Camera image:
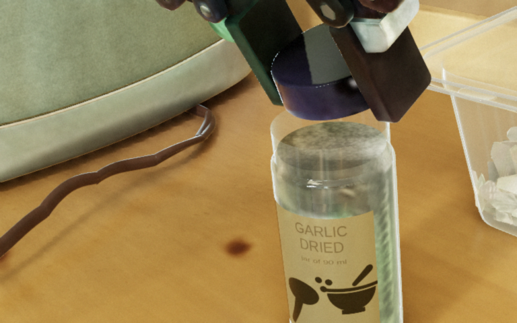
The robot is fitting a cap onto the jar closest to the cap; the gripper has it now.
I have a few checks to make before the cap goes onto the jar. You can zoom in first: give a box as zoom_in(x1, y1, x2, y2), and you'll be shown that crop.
zoom_in(260, 0, 500, 240)
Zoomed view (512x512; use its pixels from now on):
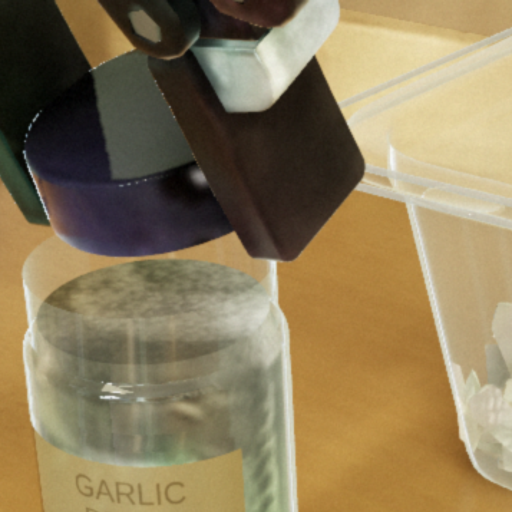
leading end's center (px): [185, 173]
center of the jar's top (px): [152, 308]
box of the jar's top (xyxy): [37, 259, 268, 363]
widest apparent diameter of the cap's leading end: 289 px
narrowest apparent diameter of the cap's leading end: 138 px
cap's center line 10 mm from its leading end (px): [166, 118]
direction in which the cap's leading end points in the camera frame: [0.34, 0.78, 0.52]
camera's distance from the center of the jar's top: 28.1 cm
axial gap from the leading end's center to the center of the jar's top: 19.2 mm
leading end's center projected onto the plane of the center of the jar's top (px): [193, 284]
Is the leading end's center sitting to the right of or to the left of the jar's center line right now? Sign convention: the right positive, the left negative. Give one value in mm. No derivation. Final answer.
6.7
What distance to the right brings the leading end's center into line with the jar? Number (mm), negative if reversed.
-6.7
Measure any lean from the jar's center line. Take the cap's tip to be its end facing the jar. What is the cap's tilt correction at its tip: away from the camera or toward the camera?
The tip needs 7.0° toward the camera.
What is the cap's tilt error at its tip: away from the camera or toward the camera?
The tip is off by 7.0° away from the camera.
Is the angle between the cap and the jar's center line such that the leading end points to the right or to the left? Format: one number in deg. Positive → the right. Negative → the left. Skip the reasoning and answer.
13.2
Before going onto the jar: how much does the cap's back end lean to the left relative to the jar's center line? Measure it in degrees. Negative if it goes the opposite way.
13.2
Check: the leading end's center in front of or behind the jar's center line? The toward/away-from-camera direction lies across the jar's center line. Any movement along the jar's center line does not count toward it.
behind
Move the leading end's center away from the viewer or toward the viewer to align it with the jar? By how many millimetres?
7.6 mm toward
